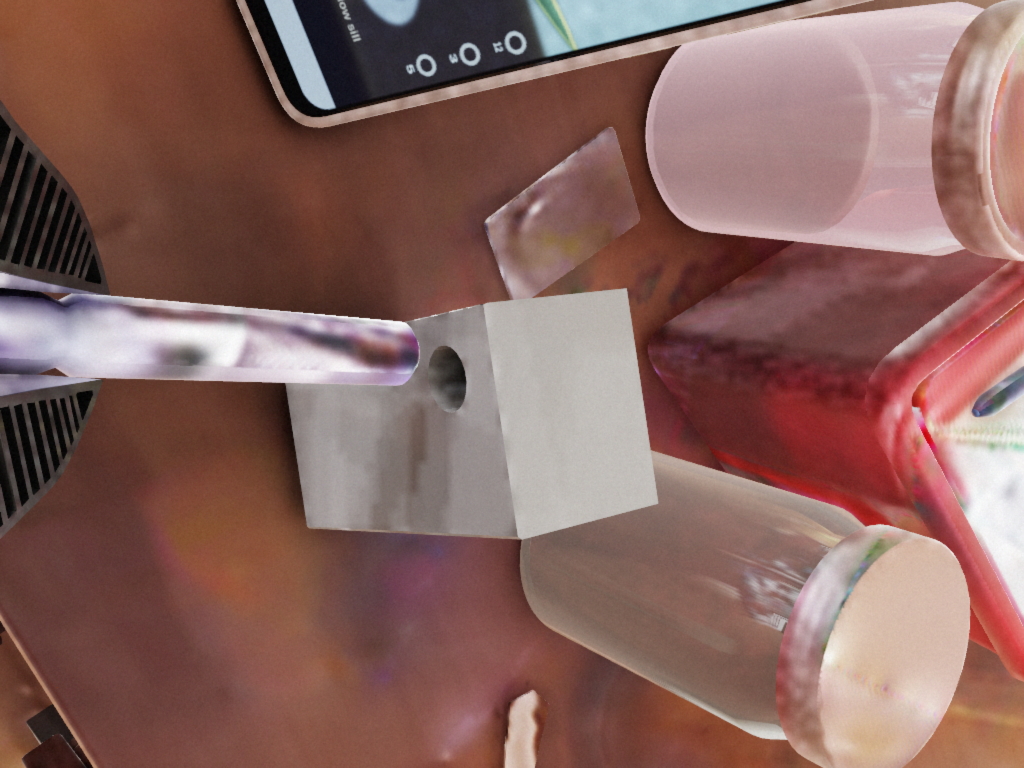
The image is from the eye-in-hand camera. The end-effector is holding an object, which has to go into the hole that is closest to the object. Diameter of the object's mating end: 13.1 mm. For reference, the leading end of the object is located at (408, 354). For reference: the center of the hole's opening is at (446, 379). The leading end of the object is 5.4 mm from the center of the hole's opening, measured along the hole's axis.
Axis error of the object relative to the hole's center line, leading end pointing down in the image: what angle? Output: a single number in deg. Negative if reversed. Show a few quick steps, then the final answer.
Leading end at (408, 354)
50 mm back along its center line: (176, 340)
If it were straight, that would be at (171, 385)
The difference has a component of 42.7 px up in the image
At about 5.66 px/mm, that's 42.7 / 5.66 = 7.5 mm
Its tail end leans asin(7.5 / 50) = 9° that way, so its leading end points down in the image
Answer: +9
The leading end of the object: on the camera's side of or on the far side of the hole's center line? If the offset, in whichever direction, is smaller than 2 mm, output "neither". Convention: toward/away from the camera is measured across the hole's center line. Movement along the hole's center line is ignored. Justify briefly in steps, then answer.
Leading end at (408, 354), hole at (446, 379)
Gap along the axis ≈ 5.4 mm
Pushed straight in, it lands at (430, 351)
Its miss has a component of 12.1 px away from the camera
Scale that way ≈ 2.67 px/mm
Offset = 12.1 / 2.67 = 4.5 mm
Answer: far side
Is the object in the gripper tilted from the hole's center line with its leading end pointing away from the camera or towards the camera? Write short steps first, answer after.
If it were straight, the object would be seen about 58° from end-on
It's seen about 54° from end-on
Its tail end leans 58 - 54 = 4° towards the camera, so its leading end points away from the camera
Answer: away
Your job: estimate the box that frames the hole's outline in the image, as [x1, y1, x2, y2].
[428, 345, 466, 412]
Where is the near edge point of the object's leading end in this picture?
(424, 351)
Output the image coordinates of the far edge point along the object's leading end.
(393, 356)
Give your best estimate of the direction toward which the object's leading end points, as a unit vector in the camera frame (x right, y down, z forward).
[0.76, 0.03, 0.65]
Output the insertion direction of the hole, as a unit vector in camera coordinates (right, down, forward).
[0.79, -0.13, 0.60]
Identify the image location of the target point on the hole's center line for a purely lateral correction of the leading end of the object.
(424, 382)
